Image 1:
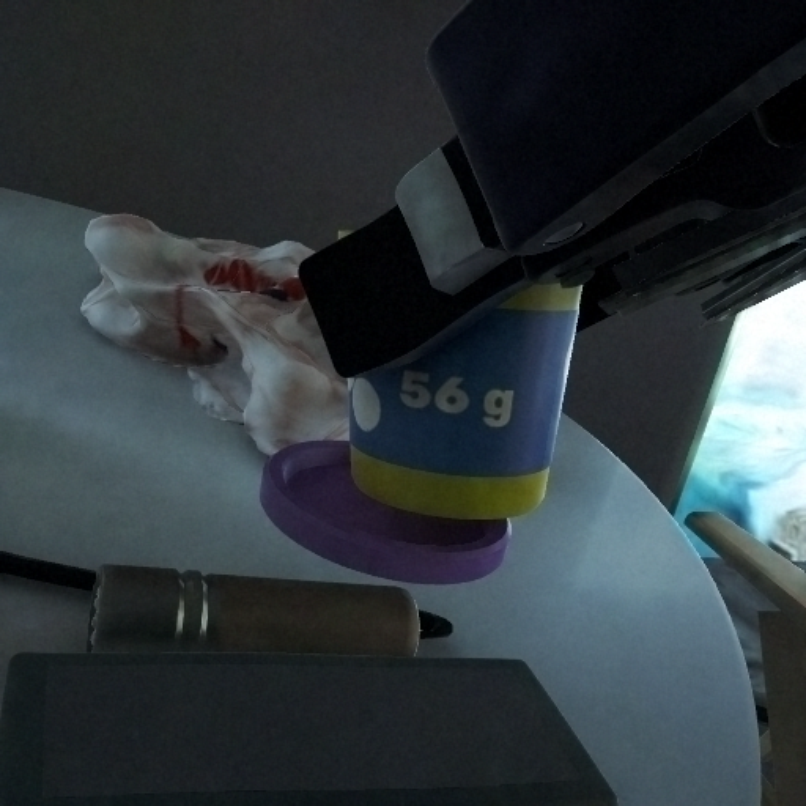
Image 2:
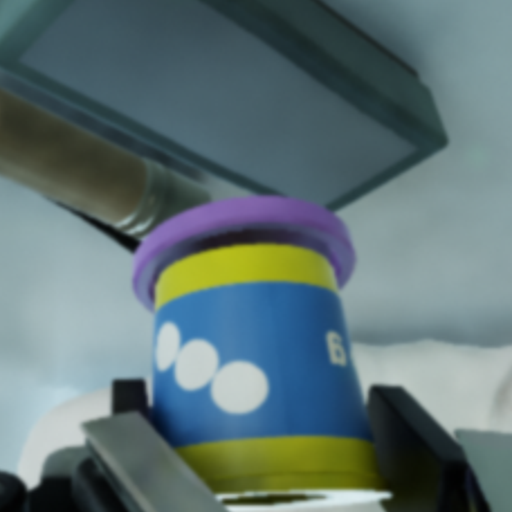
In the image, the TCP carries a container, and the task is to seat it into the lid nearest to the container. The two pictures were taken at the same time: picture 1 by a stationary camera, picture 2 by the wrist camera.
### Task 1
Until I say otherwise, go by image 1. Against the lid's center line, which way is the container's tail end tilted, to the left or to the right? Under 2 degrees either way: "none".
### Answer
left
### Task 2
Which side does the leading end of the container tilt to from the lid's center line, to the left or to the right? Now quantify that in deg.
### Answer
right, 9 degrees
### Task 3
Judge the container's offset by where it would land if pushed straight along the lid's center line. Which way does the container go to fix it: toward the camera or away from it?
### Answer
Away from the camera, 2.8 mm.
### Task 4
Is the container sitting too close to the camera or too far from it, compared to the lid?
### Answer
Too close
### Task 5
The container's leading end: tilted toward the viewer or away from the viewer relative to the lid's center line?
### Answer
toward
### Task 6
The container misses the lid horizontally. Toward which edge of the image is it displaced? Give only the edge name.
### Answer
right
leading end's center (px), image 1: (446, 488)
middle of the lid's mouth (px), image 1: (390, 490)
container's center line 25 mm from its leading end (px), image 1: (461, 361)
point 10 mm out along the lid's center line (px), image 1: (403, 444)
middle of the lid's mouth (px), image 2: (242, 281)
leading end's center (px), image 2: (242, 276)
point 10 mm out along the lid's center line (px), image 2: (248, 320)
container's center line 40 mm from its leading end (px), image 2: (260, 465)
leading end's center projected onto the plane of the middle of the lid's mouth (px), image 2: (240, 257)
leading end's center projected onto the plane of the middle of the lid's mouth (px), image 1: (440, 510)
